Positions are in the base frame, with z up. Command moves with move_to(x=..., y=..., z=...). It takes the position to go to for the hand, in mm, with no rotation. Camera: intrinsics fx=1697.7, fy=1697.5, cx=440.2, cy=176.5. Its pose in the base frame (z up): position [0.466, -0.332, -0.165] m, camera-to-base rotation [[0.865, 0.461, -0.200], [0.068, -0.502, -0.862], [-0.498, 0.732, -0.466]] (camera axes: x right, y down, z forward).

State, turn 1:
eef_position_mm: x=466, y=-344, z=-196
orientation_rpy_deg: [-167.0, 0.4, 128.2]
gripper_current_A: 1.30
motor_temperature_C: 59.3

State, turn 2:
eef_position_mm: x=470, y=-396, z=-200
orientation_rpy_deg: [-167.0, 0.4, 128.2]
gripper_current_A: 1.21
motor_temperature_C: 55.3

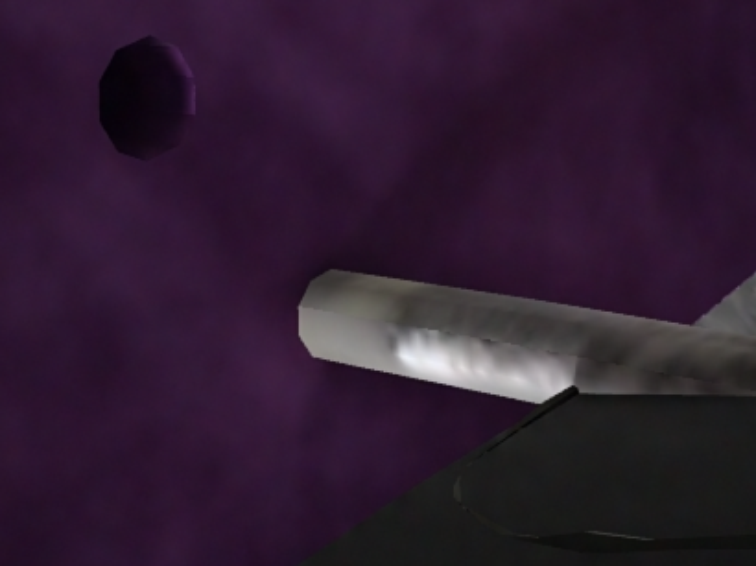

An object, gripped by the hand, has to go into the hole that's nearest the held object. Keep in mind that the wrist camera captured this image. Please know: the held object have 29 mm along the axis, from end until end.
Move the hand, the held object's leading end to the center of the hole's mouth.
move_to(x=460, y=-382, z=-199)
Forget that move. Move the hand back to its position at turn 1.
move_to(x=466, y=-344, z=-196)
